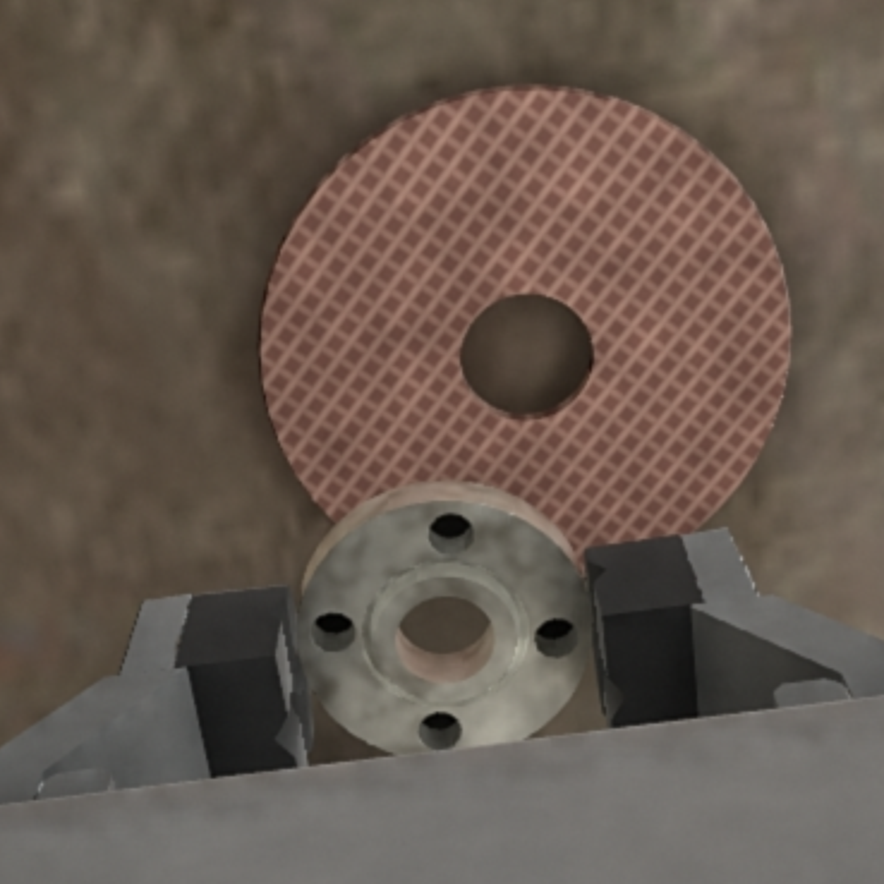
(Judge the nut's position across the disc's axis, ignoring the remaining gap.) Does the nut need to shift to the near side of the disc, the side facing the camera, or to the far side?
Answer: near

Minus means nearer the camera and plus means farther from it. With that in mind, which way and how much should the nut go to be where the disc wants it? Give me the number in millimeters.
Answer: -14.8 mm

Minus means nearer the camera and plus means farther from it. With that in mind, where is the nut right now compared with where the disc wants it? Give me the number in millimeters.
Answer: +14.8 mm

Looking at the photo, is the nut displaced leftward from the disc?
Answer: Yes
